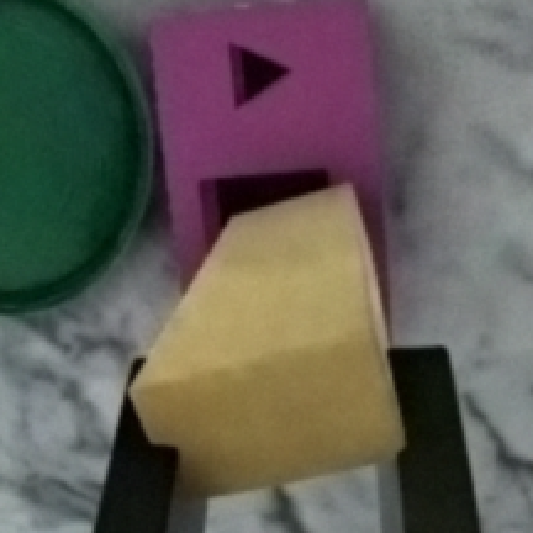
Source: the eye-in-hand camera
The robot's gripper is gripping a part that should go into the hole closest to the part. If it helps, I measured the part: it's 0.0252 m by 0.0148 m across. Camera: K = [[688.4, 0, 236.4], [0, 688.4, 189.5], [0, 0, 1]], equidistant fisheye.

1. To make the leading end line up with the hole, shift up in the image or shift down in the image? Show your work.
Leading end at (300, 233), hole at (266, 212)
Gap along the axis ≈ 2.2 mm
Pushed straight in, it lands at (301, 230)
Its miss has a component of 17.5 px down in the image
Scale that way ≈ 4.8 px/mm
Offset = 17.5 / 4.8 = 3.6 mm
Answer: up

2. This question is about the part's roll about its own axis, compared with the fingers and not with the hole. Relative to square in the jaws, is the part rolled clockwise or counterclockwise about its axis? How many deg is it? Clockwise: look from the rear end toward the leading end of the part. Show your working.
Across its leading end, its midline runs from (241, 250) to (361, 215)
Square in the fingers, that would run from (238, 234) to (363, 232)
So it's rolled about 15° counterclockwise
Answer: counterclockwise, 15°

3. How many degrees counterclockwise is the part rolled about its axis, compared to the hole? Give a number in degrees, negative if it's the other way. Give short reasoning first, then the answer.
Across its leading end, its midline runs from (241, 250) to (361, 215)
Matched to the hole, that would run from (238, 238) to (363, 228)
So it's rolled about 12° counterclockwise
Answer: 12

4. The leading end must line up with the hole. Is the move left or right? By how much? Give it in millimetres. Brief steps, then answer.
Leading end at (300, 233), hole at (266, 212)
Gap along the axis ≈ 2.2 mm
Pushed straight in, it lands at (301, 230)
Its miss has a component of 35.2 px right
Scale that way ≈ 4.93 px/mm
Offset = 35.2 / 4.93 = 7.1 mm
Answer: left, 7.1 mm

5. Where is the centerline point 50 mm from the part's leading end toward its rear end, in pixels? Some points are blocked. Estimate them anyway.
(284, 331)

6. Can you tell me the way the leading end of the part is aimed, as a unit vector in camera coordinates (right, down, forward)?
[0.13, -0.20, 0.97]

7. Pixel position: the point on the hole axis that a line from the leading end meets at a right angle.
(265, 214)
